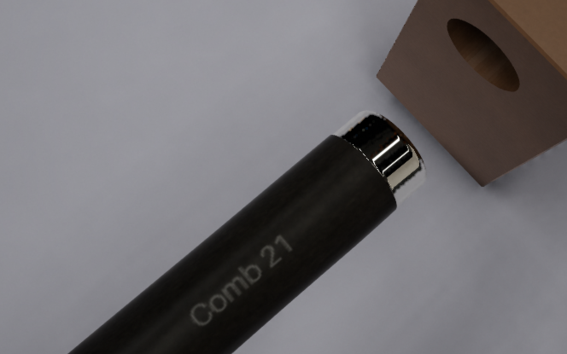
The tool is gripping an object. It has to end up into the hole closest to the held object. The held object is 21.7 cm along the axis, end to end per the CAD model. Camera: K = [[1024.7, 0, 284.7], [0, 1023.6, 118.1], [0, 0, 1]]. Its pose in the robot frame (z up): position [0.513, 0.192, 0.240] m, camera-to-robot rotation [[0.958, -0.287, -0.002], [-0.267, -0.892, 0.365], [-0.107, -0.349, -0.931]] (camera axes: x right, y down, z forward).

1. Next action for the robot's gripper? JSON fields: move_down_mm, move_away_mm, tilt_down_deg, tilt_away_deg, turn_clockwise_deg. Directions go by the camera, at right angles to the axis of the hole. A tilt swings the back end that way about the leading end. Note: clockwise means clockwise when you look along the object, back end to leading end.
{"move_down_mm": -1.2, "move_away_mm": 3.1, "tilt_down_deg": 2, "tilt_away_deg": 7, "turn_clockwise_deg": 0}
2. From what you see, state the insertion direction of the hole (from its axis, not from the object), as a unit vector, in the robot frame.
[0.89, 0.45, 0.00]
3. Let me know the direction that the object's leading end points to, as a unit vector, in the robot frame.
[0.89, 0.44, -0.13]
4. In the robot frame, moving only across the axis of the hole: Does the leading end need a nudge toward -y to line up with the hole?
no
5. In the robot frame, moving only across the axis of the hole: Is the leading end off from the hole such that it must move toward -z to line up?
yes
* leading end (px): [396, 143]
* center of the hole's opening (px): [482, 55]
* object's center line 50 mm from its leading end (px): [197, 313]
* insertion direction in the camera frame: [0.73, -0.66, 0.16]
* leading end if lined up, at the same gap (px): [390, 141]
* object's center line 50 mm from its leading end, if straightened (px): [204, 322]
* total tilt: 7 degrees
